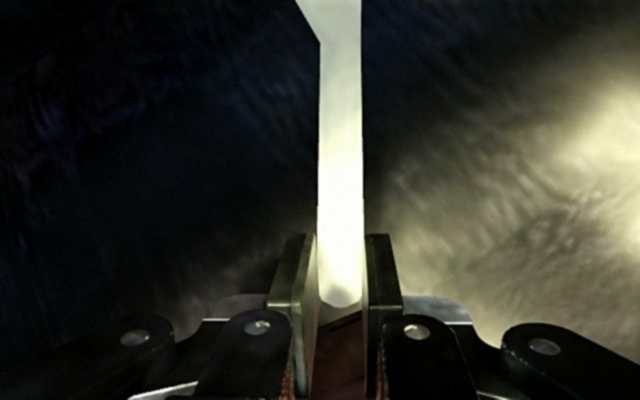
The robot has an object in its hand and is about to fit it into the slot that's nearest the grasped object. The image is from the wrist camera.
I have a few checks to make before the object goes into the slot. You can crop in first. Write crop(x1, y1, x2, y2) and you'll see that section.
crop(220, 150, 430, 360)
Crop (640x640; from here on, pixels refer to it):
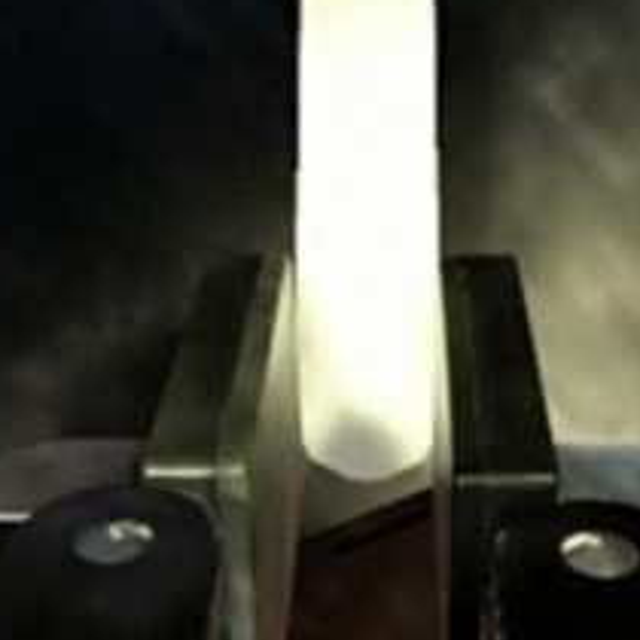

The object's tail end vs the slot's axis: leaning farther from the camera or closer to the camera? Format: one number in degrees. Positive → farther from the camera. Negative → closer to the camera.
-8

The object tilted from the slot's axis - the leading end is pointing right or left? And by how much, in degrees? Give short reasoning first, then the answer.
Leading end at (369, 476)
30 mm back along its center line: (360, 161)
If it were straight, that would be at (219, 189)
The difference has a component of 136.1 px right
At about 11.96 px/mm, that's 136.1 / 11.96 = 11.4 mm
Its tail end leans asin(11.4 / 30) = 22° that way, so its leading end points left
Answer: 22° left

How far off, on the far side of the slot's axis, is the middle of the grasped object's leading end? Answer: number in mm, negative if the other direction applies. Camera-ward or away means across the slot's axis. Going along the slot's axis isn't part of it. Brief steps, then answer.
Leading end at (369, 476), slot at (392, 528)
Gap along the axis ≈ 5.8 mm
Pushed straight in, it lands at (396, 527)
Its miss has a component of 1.7 px closer to the camera
Scale that way ≈ 5.64 px/mm
Offset = 1.7 / 5.64 = 0.3 mm
Answer: -0.3

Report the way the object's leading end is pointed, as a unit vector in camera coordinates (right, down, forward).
[0.04, 0.94, 0.33]

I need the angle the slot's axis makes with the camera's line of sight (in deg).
60

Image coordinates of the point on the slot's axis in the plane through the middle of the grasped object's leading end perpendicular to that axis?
(365, 476)
